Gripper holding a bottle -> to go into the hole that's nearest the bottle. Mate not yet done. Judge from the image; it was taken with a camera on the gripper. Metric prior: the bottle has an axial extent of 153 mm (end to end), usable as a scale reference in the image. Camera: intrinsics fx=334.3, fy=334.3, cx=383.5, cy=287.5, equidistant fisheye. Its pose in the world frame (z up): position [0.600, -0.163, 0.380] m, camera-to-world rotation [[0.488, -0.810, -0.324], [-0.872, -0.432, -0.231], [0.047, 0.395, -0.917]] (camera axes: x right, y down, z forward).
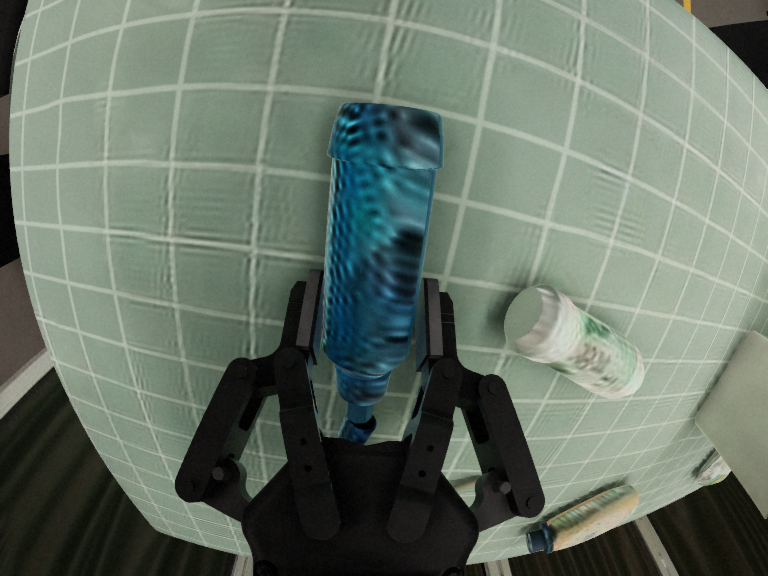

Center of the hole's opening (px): (361, 418)
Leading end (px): (358, 414)
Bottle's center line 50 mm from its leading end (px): (365, 344)
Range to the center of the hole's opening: 19.4 cm
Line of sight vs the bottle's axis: 40°
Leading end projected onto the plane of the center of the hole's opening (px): (357, 417)
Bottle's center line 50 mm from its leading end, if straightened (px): (393, 345)
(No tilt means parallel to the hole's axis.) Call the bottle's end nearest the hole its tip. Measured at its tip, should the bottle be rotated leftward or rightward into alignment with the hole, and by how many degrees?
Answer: Leftward, 13°
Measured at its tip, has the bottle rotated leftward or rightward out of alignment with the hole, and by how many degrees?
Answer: Rightward, 13°
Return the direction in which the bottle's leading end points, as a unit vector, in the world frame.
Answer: [-0.92, -0.39, -0.08]
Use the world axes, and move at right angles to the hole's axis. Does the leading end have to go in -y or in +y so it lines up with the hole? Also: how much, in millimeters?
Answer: -y, 2.9 mm
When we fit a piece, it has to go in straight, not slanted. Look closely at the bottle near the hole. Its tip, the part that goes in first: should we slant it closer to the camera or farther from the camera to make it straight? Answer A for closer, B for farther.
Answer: A
